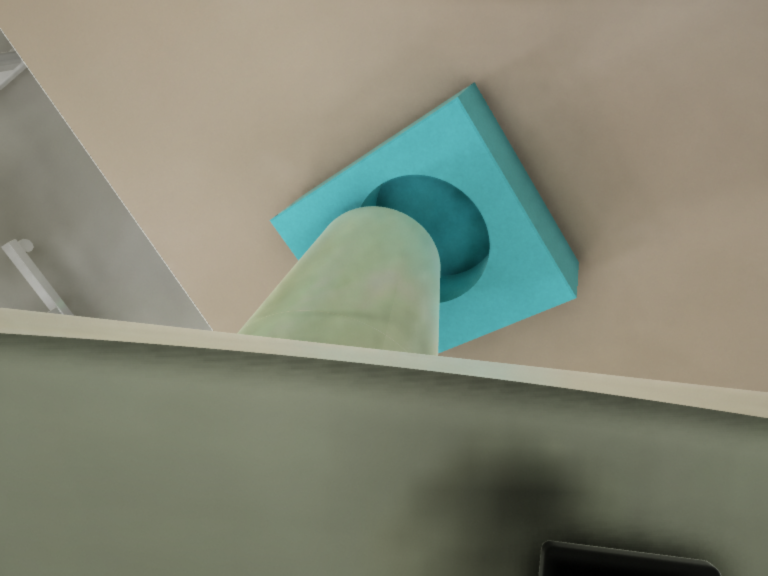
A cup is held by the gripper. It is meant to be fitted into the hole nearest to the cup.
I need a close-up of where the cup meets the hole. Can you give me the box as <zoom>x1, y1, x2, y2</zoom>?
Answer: <zoom>230, 70, 580, 420</zoom>
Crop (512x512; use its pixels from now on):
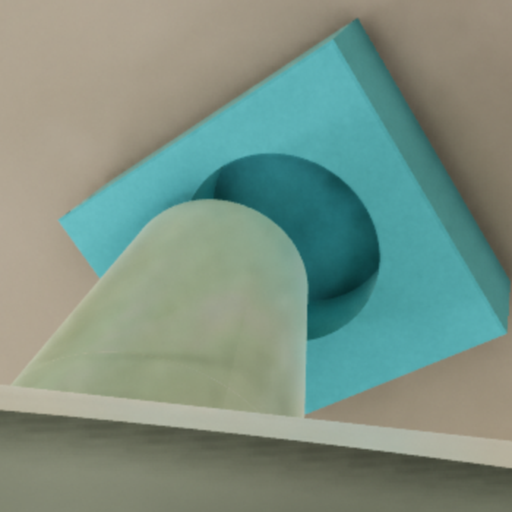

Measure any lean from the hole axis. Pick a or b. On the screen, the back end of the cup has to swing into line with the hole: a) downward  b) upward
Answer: b

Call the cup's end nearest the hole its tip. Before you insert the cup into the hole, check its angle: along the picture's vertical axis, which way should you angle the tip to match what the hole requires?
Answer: Down

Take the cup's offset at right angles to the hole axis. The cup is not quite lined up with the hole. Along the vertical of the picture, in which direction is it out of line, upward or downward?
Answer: Downward

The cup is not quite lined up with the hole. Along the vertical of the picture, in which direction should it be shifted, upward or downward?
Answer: Upward

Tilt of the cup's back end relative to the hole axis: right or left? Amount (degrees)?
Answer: 8 deg right

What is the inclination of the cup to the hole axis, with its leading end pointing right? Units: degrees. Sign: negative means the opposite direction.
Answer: -8

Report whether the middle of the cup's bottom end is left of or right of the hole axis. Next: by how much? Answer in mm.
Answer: 19 mm left

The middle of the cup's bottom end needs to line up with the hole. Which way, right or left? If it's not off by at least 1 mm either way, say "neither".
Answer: Right
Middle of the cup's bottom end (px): (217, 282)
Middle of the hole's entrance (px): (277, 252)
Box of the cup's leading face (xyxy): [130, 198, 306, 358]
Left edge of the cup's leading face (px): (129, 276)
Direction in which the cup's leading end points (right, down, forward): [0.17, -0.50, 0.85]
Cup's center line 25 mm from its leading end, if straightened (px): (193, 313)
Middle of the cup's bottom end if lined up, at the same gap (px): (269, 265)
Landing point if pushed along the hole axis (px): (227, 269)
